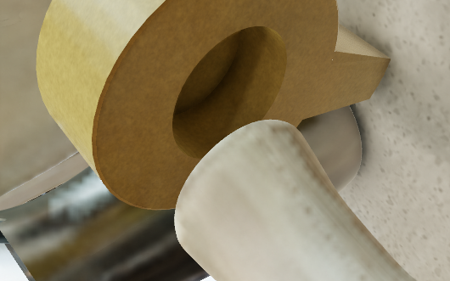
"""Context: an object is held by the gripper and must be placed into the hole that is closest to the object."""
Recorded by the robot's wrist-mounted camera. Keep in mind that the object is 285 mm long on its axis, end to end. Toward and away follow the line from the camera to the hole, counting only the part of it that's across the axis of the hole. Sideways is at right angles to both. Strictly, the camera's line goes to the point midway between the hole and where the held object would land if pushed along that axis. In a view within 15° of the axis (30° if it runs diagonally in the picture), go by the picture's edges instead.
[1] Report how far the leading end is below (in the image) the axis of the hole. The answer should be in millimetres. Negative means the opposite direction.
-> +18
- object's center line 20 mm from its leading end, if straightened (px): [277, 227]
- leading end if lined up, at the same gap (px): [288, 147]
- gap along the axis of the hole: 28 mm
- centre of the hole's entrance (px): [232, 96]
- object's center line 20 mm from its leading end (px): [276, 227]
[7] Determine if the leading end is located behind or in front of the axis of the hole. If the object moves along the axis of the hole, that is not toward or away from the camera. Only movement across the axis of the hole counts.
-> in front
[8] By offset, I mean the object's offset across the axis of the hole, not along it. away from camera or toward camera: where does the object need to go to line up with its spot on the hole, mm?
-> away from camera, 12 mm
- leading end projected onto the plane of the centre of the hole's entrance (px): [175, 121]
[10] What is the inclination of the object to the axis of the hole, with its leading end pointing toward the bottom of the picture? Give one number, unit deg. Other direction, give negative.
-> 0
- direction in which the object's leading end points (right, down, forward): [-0.64, -0.59, 0.50]
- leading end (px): [230, 179]
